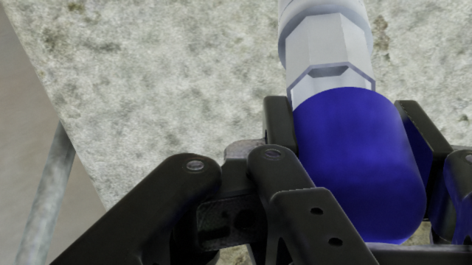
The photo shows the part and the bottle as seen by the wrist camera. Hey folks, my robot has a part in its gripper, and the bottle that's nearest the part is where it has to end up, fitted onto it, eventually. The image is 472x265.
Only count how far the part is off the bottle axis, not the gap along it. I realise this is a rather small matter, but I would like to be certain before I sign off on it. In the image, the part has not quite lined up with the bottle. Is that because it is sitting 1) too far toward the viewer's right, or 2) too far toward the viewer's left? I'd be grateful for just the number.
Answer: 1
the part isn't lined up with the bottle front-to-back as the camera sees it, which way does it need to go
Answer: forward, toward the camera
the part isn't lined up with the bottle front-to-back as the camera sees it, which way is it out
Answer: back, away from the camera
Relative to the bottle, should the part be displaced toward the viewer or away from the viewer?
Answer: Toward the viewer
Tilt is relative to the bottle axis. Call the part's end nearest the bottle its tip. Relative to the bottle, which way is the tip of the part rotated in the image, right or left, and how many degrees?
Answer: Left, 2 degrees
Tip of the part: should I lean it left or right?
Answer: Right.
